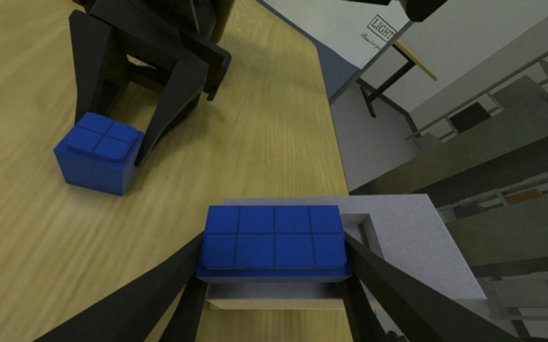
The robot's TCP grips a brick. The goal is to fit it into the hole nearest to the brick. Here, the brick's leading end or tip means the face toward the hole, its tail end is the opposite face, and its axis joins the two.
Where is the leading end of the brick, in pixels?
(273, 248)

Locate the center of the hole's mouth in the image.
(317, 243)

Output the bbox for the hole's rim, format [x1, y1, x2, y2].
[254, 213, 391, 279]

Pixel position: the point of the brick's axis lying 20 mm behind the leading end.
(274, 236)

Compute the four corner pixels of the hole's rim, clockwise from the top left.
(258, 215), (369, 213), (391, 278), (254, 279)

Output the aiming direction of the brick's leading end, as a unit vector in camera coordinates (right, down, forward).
[-0.01, 0.58, 0.81]

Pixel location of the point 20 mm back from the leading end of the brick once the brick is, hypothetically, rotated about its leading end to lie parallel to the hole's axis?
(271, 232)

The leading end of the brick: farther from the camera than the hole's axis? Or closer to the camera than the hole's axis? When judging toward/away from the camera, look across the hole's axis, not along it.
closer

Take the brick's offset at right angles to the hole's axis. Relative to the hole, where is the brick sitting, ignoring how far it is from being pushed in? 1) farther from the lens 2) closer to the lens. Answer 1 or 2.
2

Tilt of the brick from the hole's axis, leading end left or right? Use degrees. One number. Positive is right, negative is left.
-4.4

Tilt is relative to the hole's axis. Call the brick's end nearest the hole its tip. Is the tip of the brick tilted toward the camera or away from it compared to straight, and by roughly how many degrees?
Away from the camera, 4.5°

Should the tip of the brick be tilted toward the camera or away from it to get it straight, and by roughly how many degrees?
Toward the camera, 4.5°

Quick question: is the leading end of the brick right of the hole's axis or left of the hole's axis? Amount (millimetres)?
left, 23.1 mm

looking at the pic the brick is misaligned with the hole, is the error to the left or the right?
to the left
